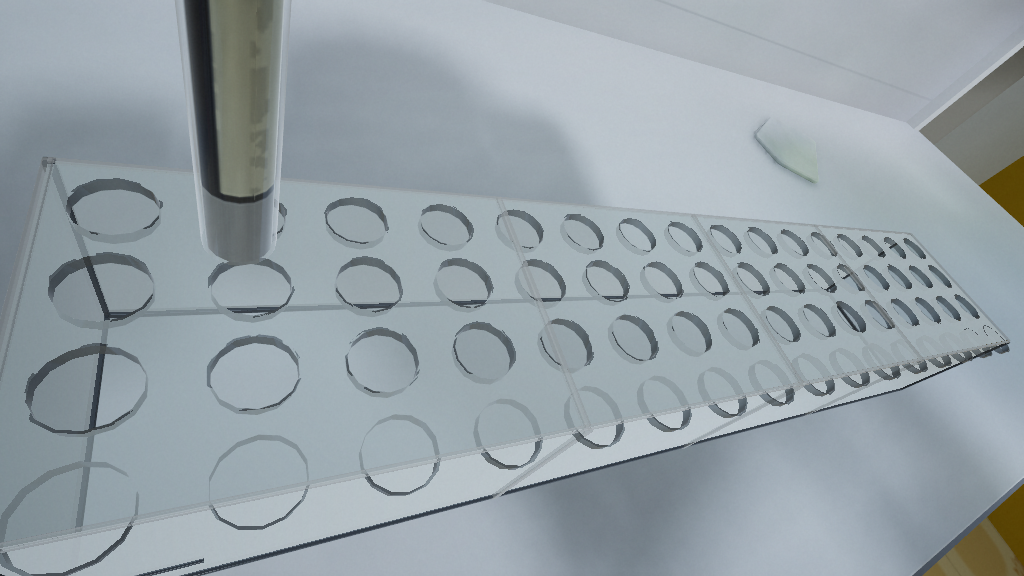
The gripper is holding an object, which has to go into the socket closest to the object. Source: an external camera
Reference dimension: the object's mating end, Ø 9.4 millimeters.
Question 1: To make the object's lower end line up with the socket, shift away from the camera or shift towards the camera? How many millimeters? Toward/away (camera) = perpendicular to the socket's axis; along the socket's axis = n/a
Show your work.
Lower end at (240, 240), socket at (252, 285)
Gap along the axis ≈ 10.6 mm
Pushed straight in, it lands at (241, 282)
Its miss has a component of 2.9 px away from the camera
Scale that way ≈ 5.04 px/mm
Offset = 2.9 / 5.04 = 0.6 mm
Answer: towards, 0.6 mm
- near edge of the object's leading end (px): (240, 266)
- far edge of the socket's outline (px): (251, 256)
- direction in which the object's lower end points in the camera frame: [-0.39, 0.58, 0.72]
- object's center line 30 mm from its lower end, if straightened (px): (234, 48)
